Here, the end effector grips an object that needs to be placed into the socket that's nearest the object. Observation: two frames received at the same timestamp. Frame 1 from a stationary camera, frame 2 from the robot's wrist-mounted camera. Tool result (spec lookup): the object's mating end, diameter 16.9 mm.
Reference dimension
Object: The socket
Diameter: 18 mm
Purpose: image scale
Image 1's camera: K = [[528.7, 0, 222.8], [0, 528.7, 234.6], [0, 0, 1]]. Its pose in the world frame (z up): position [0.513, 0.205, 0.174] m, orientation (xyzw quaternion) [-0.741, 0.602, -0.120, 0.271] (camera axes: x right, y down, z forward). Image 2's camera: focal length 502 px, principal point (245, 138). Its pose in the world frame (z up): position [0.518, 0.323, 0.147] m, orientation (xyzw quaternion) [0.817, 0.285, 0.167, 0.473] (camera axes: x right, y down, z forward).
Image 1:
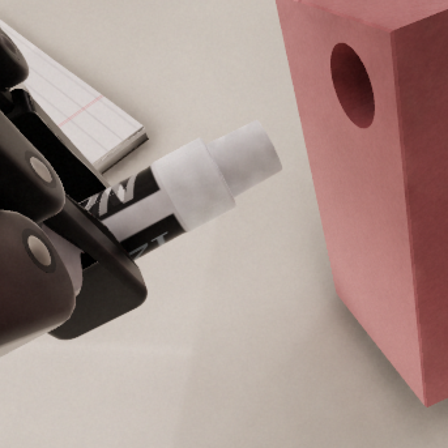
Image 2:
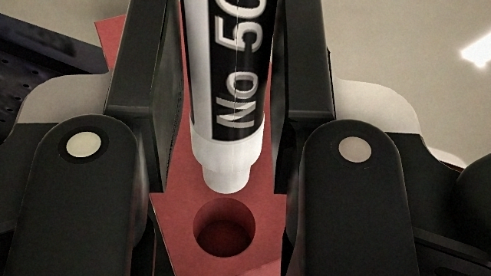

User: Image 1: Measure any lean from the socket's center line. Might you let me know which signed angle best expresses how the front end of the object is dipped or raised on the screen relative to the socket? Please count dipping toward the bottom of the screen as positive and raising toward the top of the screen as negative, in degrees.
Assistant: -6.2°
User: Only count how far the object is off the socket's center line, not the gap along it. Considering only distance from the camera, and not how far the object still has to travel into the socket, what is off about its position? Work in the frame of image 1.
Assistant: It is too far from the camera
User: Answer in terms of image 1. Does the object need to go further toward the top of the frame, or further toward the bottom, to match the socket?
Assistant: Further toward the top
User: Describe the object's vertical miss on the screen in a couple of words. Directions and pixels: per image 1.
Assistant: Too far down
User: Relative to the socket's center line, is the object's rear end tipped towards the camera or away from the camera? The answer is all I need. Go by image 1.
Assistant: Away
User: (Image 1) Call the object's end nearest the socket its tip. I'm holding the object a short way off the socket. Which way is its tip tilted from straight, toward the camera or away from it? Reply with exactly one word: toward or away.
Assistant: toward
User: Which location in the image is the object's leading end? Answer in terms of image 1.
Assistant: (269, 145)
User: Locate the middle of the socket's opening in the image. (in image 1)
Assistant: (351, 86)
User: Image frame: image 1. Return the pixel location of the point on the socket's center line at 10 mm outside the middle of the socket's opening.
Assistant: (307, 104)
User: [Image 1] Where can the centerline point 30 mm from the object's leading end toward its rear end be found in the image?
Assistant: (146, 211)
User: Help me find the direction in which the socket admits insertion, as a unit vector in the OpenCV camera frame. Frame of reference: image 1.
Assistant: [0.92, -0.38, 0.09]
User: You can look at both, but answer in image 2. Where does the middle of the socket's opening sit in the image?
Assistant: (224, 226)
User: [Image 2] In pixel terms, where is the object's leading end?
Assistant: (226, 174)
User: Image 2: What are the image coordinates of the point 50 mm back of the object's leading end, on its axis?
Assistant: (228, 19)
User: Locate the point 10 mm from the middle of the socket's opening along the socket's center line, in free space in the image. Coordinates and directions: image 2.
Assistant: (224, 213)
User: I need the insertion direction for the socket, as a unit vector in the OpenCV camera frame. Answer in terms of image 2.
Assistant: [-0.04, 0.50, 0.87]
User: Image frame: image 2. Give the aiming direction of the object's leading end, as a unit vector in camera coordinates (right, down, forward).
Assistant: [-0.04, 0.63, 0.78]
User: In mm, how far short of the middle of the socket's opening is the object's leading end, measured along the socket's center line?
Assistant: 19.0 mm
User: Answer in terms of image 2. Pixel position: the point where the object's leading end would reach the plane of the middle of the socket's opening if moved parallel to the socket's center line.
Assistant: (225, 202)
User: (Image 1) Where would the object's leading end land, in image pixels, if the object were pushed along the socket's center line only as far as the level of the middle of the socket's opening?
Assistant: (349, 113)
